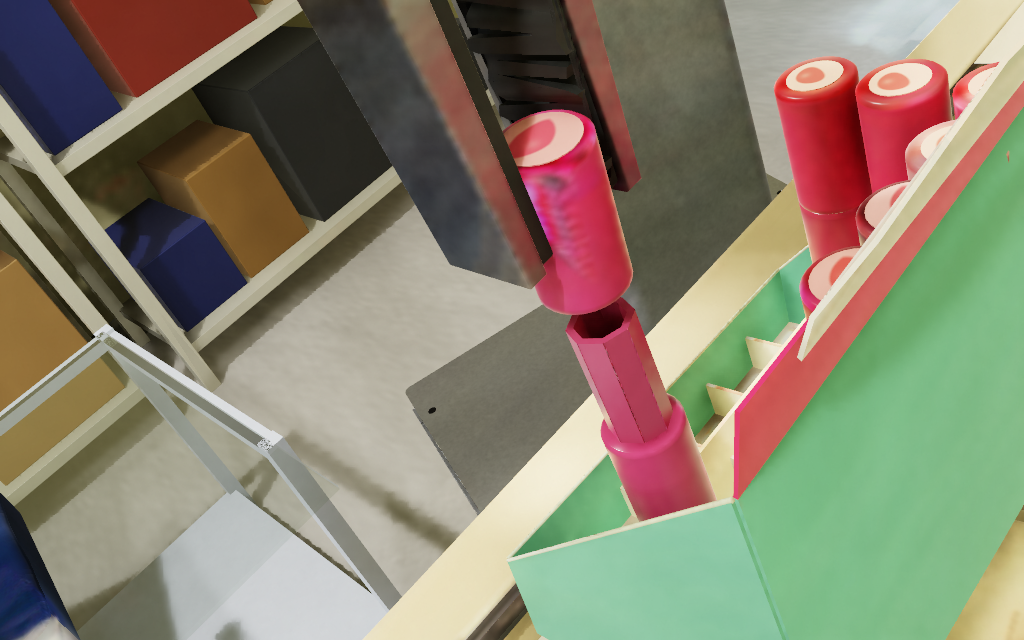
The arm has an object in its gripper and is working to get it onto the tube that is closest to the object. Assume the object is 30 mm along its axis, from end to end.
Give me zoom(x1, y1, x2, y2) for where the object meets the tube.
zoom(440, 50, 770, 380)
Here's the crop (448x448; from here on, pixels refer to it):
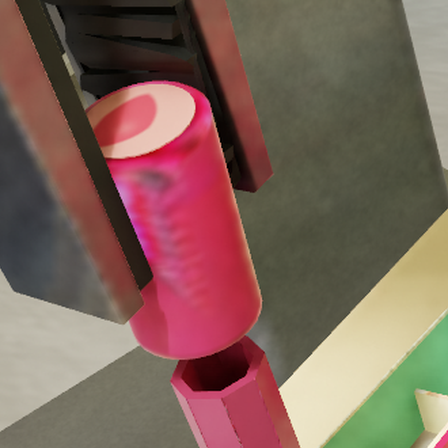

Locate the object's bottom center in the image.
(196, 314)

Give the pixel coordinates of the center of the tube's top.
(216, 367)

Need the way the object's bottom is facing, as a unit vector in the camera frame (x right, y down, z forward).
[0.28, 0.70, 0.66]

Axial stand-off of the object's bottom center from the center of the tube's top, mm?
8.9 mm

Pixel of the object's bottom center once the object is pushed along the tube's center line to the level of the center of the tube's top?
(217, 365)

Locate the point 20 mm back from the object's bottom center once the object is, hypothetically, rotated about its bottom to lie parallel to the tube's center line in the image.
(145, 187)

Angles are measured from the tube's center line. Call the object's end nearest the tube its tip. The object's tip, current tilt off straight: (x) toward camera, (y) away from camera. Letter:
y

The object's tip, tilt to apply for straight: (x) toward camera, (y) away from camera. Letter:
x

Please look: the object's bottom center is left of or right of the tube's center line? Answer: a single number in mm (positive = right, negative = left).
0.2

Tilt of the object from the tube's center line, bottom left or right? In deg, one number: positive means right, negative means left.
-4

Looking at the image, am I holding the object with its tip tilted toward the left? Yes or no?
Yes

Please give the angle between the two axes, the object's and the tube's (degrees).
6 degrees
